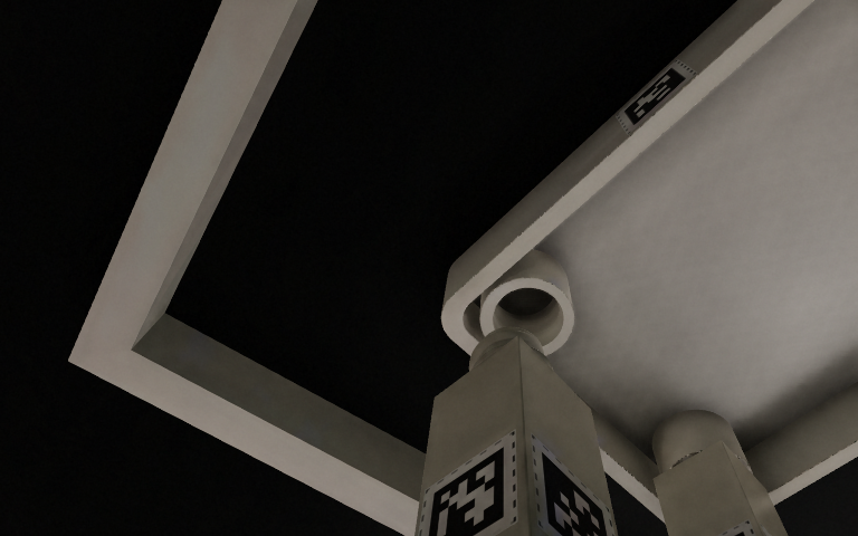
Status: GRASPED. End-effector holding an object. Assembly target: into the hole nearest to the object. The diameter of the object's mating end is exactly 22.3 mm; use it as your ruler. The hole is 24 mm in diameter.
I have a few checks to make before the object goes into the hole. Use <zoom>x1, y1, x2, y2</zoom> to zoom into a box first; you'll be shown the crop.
<zoom>350, 186, 700, 536</zoom>
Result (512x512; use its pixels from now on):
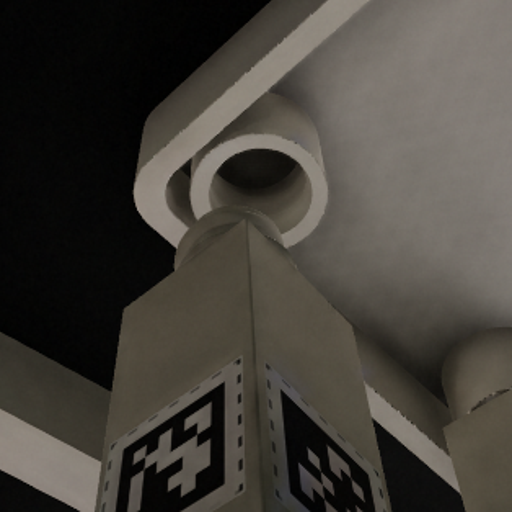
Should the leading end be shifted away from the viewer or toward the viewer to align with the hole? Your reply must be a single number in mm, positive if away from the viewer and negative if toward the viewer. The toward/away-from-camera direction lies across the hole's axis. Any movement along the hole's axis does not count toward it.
6.4
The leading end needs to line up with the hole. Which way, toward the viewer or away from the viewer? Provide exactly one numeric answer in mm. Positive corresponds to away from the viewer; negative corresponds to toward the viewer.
6.4
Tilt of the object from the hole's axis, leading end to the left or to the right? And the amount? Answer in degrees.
1° left
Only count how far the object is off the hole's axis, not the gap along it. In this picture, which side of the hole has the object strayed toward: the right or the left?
It has strayed toward the left.
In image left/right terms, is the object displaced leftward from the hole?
Yes
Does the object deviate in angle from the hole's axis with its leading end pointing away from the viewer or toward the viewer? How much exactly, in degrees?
2° away
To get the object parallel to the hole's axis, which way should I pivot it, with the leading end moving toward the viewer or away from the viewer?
Toward
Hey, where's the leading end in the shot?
(234, 246)
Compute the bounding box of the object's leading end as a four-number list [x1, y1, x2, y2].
[185, 203, 283, 287]
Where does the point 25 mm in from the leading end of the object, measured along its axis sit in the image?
(236, 315)
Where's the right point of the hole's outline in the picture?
(312, 193)
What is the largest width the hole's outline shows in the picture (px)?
102
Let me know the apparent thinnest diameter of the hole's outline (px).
88
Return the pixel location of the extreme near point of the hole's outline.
(258, 148)
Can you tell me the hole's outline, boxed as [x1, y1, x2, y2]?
[209, 149, 311, 237]
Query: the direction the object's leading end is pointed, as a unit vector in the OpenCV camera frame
[0.09, -0.40, 0.91]
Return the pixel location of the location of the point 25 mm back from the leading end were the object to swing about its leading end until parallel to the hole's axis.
(235, 318)
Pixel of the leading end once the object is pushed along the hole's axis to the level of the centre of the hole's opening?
(233, 171)
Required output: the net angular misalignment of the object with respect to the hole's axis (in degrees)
2
